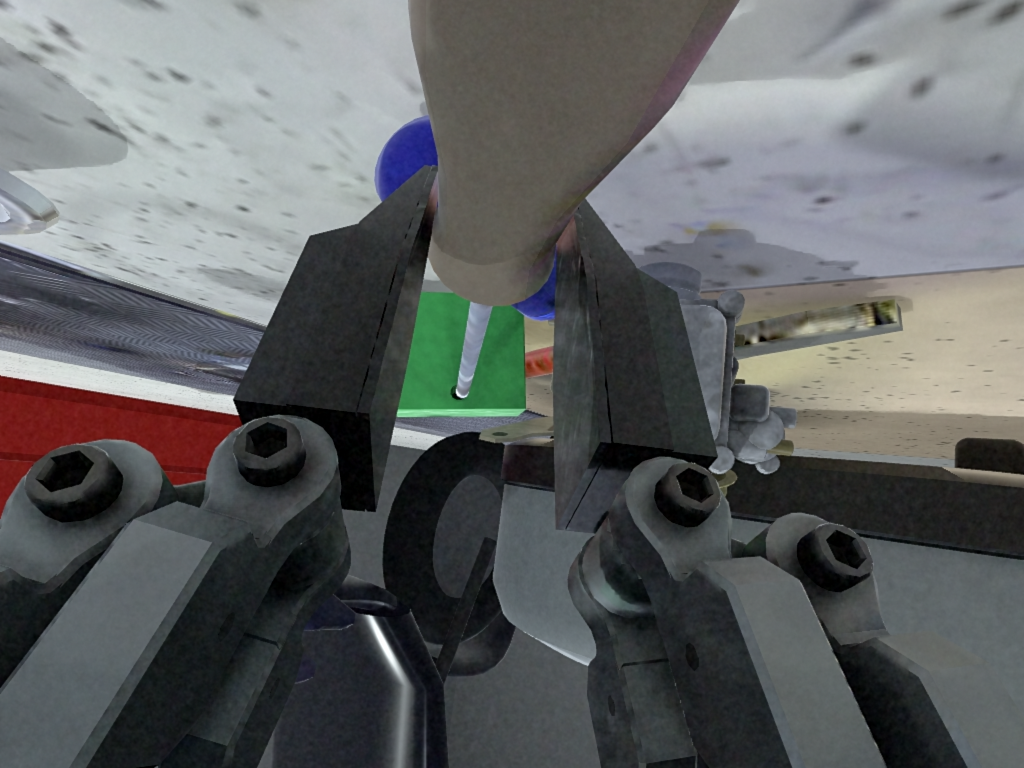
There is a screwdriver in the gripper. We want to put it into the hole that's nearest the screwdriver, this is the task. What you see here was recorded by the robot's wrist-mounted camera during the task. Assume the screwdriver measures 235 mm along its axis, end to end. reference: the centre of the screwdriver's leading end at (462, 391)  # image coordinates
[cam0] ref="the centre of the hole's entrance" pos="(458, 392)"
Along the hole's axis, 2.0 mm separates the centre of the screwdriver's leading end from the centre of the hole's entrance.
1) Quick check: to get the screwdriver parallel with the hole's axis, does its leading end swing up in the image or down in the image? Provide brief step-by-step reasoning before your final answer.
Leading end at (462, 391)
50 mm back along its center line: (471, 364)
If it were straight, that would be at (464, 372)
The difference has a component of 8.3 px up in the image
At about 2.81 px/mm, that's 8.3 / 2.81 = 3.0 mm
Its tail end leans asin(3.0 / 50) = 3° that way, so its leading end points down in the image
=> Up

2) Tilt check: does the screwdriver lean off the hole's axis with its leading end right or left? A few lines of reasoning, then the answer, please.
Leading end at (462, 391)
50 mm back along its center line: (471, 364)
If it were straight, that would be at (464, 372)
The difference has a component of 7.1 px right
At about 2.86 px/mm, that's 7.1 / 2.86 = 2.5 mm
Its tail end leans asin(2.5 / 50) = 3° that way, so its leading end points left
=> Left

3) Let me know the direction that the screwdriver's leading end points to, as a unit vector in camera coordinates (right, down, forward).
[-0.15, 0.21, 0.97]

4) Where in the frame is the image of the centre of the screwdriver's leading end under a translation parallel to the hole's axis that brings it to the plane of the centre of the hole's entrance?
(462, 392)

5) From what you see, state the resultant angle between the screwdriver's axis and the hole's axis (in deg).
4°
